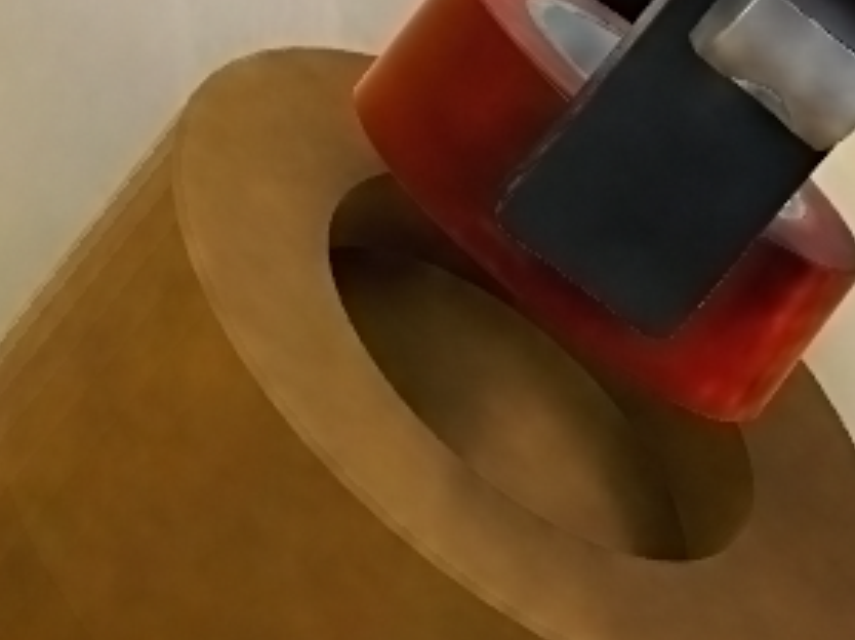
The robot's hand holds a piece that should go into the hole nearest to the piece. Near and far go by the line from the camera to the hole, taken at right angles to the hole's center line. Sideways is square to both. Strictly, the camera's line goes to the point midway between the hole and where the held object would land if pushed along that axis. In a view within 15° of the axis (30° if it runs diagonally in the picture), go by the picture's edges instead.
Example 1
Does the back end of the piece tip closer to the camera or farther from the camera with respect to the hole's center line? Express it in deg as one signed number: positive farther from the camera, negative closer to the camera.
+15
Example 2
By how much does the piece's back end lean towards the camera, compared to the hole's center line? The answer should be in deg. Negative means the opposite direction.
-15
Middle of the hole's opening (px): [544, 361]
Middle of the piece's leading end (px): [553, 252]
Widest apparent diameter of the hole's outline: 522 px
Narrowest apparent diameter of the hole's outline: 246 px
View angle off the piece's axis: 78°
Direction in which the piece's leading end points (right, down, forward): [-0.62, 0.76, 0.20]
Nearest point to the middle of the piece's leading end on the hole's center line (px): [602, 293]
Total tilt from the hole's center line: 15°
